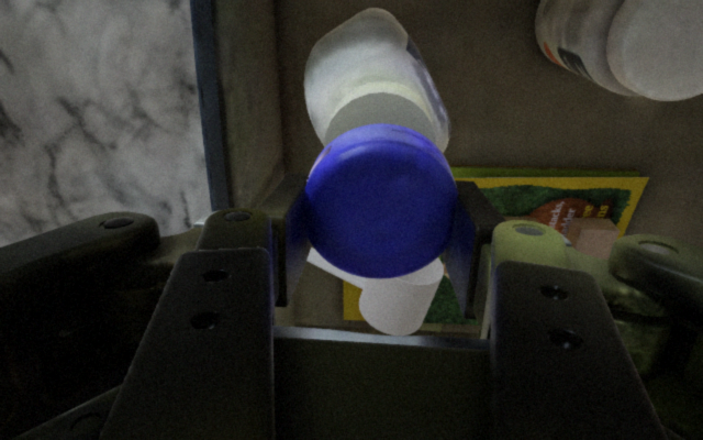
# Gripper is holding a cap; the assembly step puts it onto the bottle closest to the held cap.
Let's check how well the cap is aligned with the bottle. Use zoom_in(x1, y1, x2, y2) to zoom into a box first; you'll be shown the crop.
zoom_in(230, 0, 530, 300)
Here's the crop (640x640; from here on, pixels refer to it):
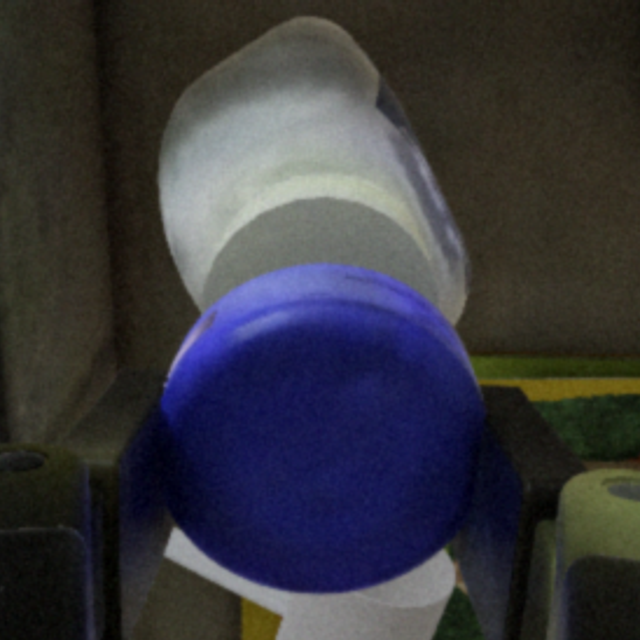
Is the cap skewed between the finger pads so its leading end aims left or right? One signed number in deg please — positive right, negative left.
-0.7
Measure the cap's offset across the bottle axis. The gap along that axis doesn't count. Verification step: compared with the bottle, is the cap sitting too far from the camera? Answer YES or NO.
YES
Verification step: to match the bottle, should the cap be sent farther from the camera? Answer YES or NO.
NO
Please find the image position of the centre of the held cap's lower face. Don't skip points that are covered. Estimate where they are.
(319, 406)
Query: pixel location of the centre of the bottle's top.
(319, 317)
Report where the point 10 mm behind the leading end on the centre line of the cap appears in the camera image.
(320, 442)
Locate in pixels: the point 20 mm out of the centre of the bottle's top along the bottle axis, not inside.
(320, 368)
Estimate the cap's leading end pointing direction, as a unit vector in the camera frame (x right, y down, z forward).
[0.05, -0.50, 0.87]
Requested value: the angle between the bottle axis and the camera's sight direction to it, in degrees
19.9
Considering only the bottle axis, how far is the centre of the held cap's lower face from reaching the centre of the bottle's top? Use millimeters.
24.0 mm
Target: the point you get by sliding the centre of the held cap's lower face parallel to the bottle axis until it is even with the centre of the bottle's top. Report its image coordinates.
(319, 339)
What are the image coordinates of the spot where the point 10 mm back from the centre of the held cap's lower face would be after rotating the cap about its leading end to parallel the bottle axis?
(319, 441)
